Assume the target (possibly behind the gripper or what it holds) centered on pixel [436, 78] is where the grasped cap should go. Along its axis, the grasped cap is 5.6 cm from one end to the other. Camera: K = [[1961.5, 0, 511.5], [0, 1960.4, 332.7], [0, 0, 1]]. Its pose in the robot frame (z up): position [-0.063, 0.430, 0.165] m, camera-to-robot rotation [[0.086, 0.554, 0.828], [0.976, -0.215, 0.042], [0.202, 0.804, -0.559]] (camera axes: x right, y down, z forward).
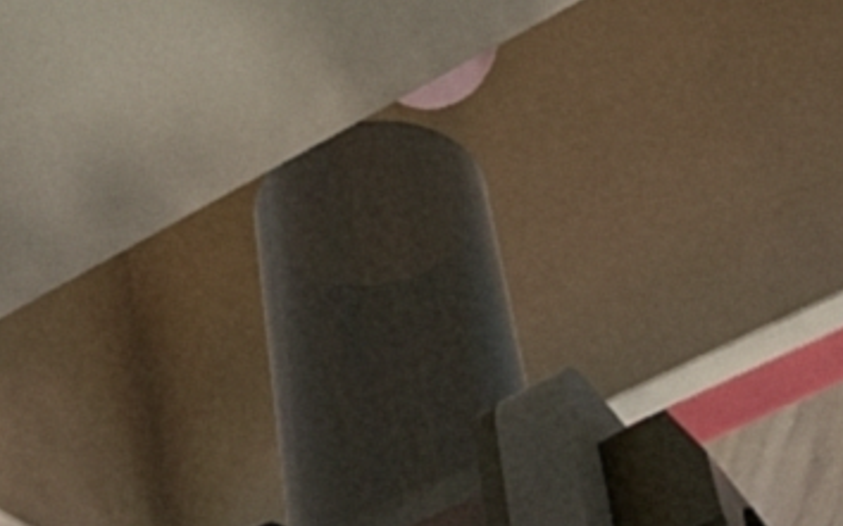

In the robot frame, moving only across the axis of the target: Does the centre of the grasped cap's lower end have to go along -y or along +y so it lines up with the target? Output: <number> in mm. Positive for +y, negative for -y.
7.6

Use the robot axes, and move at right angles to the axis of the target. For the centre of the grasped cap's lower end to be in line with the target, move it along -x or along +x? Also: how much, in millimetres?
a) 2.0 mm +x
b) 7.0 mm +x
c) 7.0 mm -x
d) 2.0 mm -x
a

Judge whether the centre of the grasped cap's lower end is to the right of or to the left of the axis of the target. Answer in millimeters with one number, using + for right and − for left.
-7.6

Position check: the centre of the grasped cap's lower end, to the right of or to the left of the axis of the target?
left

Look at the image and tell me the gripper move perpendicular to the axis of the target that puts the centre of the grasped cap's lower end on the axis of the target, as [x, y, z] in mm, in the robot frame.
[2.0, 7.6, 0.0]

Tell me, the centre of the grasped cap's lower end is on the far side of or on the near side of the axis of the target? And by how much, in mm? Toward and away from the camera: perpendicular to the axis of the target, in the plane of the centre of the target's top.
2.1 mm to the near side

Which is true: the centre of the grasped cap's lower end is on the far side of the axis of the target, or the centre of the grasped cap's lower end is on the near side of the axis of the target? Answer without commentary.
near side

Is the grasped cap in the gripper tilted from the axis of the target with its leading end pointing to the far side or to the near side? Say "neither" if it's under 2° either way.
far side

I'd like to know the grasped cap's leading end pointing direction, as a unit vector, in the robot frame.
[0.12, 0.03, -0.99]

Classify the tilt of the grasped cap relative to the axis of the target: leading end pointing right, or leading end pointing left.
right

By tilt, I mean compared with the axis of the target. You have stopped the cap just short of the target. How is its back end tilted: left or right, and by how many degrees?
Left, 1.8°
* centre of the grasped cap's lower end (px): (371, 207)
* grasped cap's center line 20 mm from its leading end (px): (401, 398)
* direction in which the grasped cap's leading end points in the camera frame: [-0.16, -0.74, 0.66]
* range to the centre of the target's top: 16.7 cm
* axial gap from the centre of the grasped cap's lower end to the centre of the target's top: 13.7 mm
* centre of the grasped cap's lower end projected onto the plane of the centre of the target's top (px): (344, 81)
